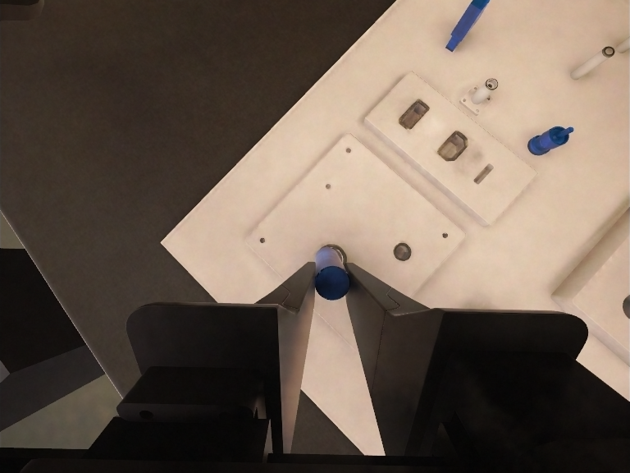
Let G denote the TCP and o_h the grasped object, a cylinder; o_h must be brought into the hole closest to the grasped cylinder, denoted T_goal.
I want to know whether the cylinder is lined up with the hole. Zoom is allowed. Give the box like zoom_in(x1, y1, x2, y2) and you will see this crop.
zoom_in(280, 200, 380, 300)
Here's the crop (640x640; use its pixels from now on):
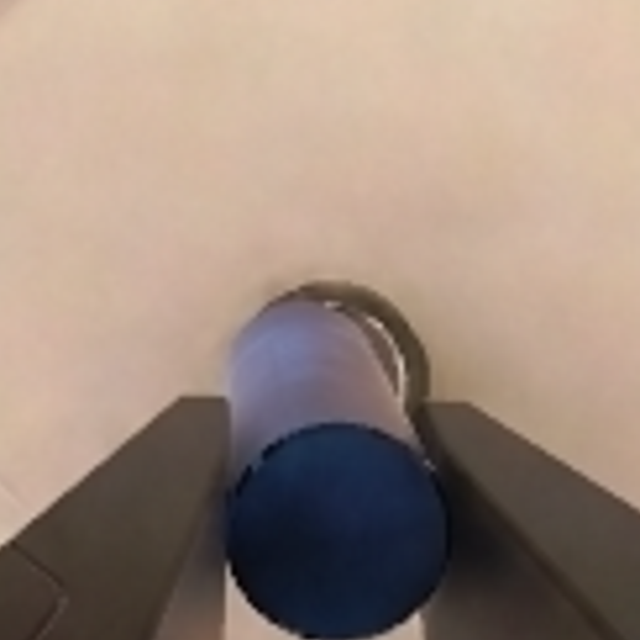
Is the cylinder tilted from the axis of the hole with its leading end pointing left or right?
Left
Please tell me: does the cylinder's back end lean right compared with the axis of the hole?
Yes
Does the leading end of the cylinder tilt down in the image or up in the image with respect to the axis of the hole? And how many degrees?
Up, 12°
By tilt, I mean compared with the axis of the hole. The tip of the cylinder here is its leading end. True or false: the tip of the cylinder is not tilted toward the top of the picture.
False
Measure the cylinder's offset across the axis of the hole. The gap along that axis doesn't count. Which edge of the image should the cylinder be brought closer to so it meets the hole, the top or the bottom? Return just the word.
bottom
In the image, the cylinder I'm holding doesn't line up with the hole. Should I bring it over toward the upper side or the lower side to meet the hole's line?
lower
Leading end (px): (300, 375)
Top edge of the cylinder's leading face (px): (300, 299)
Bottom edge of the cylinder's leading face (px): (299, 450)
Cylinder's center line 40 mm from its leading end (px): (329, 496)
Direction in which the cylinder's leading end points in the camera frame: [0.00, -0.13, 0.99]
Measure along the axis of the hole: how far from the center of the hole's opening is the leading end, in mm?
Hard to tell from nearly end-on: about 0 to 11 mm. A look from the side would help.
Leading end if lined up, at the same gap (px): (328, 384)
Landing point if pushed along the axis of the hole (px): (299, 374)
